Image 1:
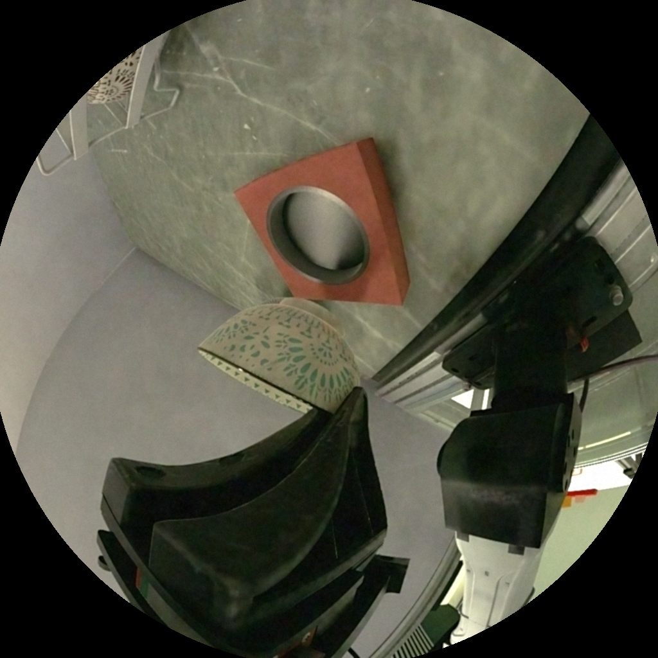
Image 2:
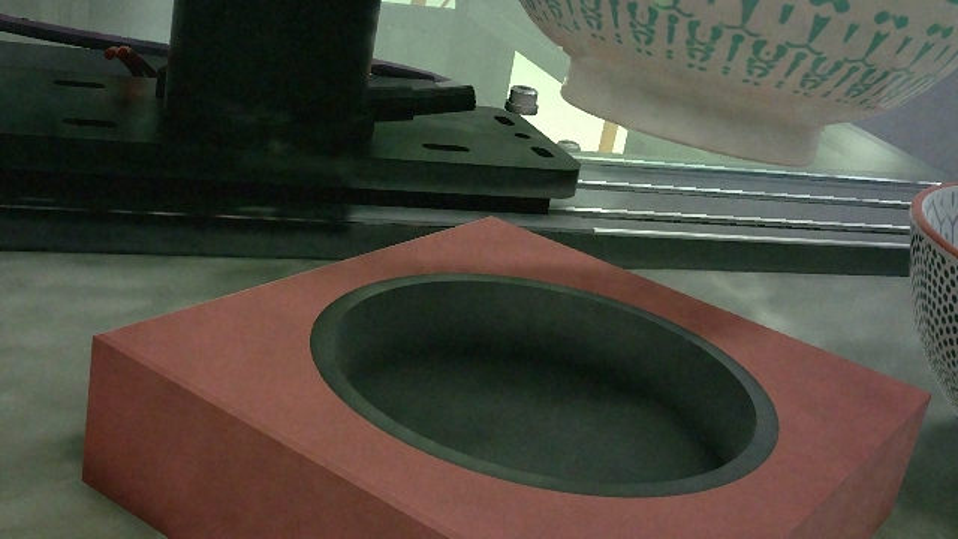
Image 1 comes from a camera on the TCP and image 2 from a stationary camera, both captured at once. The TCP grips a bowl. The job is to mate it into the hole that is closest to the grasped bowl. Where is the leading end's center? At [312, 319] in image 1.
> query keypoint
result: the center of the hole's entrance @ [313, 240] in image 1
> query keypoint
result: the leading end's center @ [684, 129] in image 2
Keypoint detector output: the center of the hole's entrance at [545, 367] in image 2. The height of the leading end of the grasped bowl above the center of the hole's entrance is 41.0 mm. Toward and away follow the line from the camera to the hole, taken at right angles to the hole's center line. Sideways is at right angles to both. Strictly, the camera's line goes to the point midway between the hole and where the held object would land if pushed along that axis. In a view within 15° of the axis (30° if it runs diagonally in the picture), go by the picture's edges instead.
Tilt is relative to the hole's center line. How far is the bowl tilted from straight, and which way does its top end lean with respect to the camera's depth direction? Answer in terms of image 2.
7 degrees, top end away from the camera

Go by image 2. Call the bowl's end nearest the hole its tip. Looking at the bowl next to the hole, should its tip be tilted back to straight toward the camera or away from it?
Its tip should be tilted back away from the camera.

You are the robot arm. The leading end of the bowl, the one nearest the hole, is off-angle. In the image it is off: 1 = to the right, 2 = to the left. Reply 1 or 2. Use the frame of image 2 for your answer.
2

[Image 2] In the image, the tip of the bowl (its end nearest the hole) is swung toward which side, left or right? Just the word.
left

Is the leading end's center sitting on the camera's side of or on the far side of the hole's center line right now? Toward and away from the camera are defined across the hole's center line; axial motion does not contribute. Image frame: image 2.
far side

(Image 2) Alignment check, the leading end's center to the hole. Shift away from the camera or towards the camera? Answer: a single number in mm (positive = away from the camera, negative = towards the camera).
-40.0
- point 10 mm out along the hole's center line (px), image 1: [306, 247]
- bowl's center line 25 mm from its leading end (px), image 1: [297, 348]
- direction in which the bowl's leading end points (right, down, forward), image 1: [0.39, -0.82, 0.41]
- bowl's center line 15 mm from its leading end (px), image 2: [705, 58]
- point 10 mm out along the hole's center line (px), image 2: [555, 319]
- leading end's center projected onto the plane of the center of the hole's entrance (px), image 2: [640, 310]
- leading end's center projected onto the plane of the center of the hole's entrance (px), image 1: [335, 284]
